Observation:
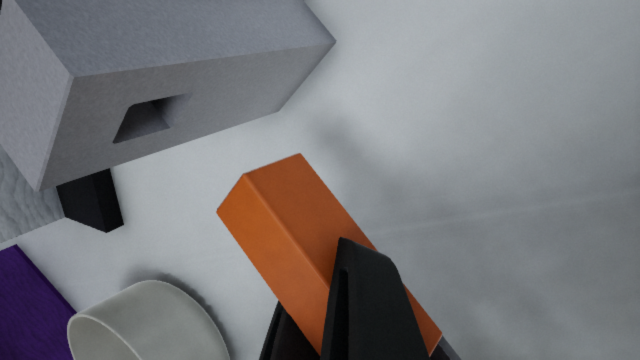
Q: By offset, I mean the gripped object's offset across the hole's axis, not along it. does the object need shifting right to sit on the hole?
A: no
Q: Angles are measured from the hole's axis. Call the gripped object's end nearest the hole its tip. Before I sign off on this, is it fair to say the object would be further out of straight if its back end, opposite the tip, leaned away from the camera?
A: No
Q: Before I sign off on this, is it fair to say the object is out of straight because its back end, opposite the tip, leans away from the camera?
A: No
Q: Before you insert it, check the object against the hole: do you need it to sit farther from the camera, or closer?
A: Farther
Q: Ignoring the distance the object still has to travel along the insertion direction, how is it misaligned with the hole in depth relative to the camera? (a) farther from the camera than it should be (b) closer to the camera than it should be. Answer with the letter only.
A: b
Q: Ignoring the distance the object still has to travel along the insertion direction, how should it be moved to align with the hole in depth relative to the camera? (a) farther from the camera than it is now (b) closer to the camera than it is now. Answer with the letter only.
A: a
